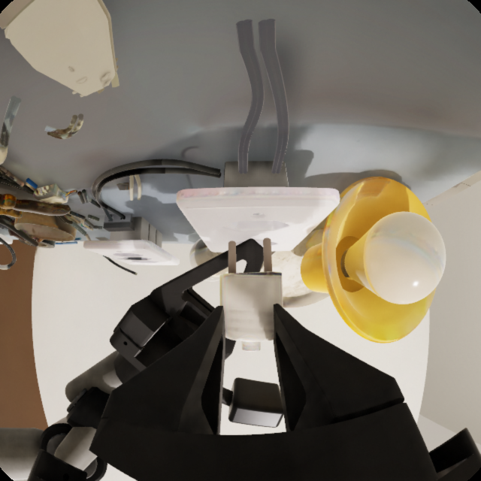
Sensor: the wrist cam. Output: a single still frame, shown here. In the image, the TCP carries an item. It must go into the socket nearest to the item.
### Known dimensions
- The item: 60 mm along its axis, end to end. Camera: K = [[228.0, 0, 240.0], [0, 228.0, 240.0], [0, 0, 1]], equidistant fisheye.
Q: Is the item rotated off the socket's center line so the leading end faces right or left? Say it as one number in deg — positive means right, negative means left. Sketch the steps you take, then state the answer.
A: Leading end at (249, 239)
50 mm back along its center line: (250, 331)
If it were straight, that would be at (250, 331)
The difference has a component of 0.1 px right
At about 1.9 px/mm, that's 0.1 / 1.9 = 0.1 mm
Its rear end leans asin(0.1 / 50) = 0° that way
Answer: 0
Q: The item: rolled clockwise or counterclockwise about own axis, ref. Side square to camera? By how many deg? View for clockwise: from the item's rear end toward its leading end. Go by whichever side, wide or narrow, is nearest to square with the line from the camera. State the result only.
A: Counterclockwise, 14°
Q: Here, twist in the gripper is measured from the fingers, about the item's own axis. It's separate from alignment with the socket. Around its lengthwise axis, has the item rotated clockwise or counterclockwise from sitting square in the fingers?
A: Counterclockwise
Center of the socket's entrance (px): (256, 226)
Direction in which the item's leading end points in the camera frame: [-0.01, -0.97, 0.24]
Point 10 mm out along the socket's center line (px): (257, 243)
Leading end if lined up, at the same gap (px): (257, 240)
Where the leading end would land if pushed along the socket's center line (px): (248, 225)
